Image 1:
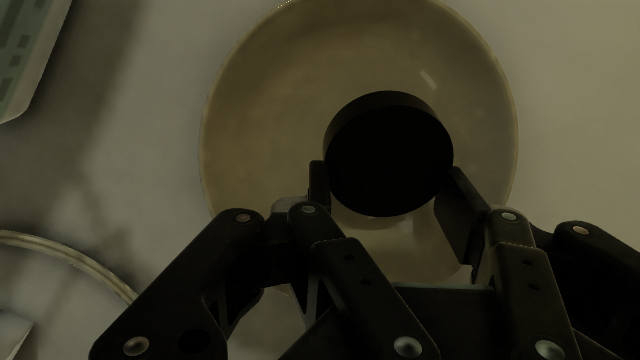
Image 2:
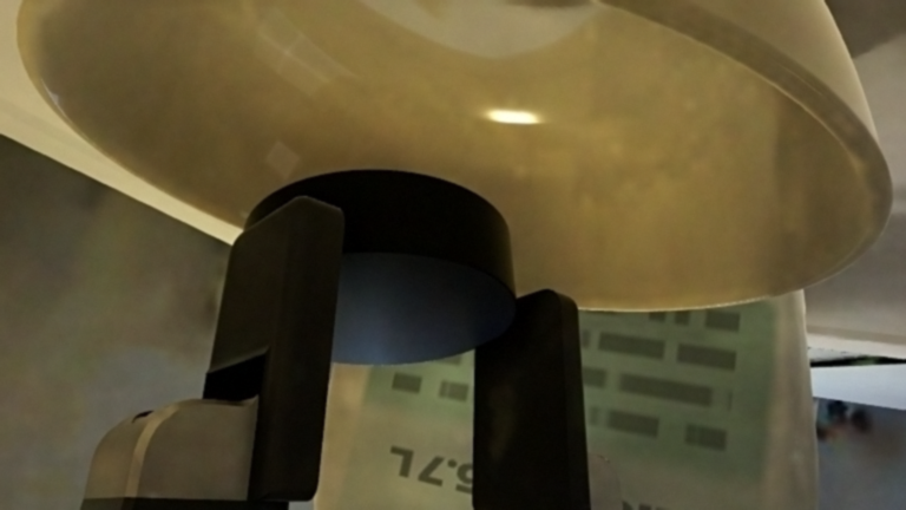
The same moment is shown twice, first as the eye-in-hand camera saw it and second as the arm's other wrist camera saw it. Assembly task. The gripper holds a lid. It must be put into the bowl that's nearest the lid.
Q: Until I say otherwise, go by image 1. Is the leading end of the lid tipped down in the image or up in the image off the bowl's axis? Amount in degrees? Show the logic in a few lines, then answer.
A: Leading end at (382, 147)
10 mm back along its center line: (386, 159)
If it were straight, that would be at (387, 151)
The difference has a component of 8.7 px down in the image
At about 2.57 px/mm, that's 8.7 / 2.57 = 3.4 mm
Its rear end leans asin(3.4 / 10) = 20° that way, so its leading end points up in the image
Answer: 20° up

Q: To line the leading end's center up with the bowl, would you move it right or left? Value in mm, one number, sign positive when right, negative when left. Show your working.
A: Leading end at (382, 147), bowl at (362, 158)
Gap along the axis ≈ 8.8 mm
Pushed straight in, it lands at (378, 144)
Its miss has a component of 15.6 px right
Scale that way ≈ 2.32 px/mm
Offset = 15.6 / 2.32 = 6.7 mm
Answer: -6.7

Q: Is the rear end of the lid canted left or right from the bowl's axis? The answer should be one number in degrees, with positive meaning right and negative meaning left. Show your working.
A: Leading end at (382, 147)
10 mm back along its center line: (386, 159)
If it were straight, that would be at (387, 151)
The difference has a component of 0.6 px left
At about 2.57 px/mm, that's 0.6 / 2.57 = 0.2 mm
Its rear end leans asin(0.2 / 10) = 1° that way, so its leading end points right
Answer: -1

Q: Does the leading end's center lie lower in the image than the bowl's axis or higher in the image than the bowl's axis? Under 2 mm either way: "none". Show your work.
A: Leading end at (382, 147), bowl at (362, 158)
Gap along the axis ≈ 8.8 mm
Pushed straight in, it lands at (378, 144)
Its miss has a component of 14.0 px up in the image
Scale that way ≈ 2.32 px/mm
Offset = 14.0 / 2.32 = 6.0 mm
Answer: Higher

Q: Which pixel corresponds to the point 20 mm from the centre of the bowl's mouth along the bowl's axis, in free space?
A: (370, 167)

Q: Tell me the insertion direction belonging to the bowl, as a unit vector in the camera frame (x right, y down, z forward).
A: [-0.06, -0.22, 0.97]

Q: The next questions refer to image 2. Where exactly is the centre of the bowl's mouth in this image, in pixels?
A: (436, 211)

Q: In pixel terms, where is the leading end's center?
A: (379, 247)

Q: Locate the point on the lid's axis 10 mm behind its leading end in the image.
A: (378, 295)

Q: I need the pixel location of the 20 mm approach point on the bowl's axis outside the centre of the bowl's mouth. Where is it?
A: (414, 314)

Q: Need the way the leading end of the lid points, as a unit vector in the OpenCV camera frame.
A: [-0.04, -0.87, 0.49]

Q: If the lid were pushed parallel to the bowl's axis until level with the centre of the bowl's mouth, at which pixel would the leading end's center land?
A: (390, 203)

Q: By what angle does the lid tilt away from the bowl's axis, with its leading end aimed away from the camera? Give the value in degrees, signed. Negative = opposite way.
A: +16

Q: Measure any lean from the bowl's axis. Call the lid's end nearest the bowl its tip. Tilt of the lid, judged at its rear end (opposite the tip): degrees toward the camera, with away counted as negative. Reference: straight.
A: 16°
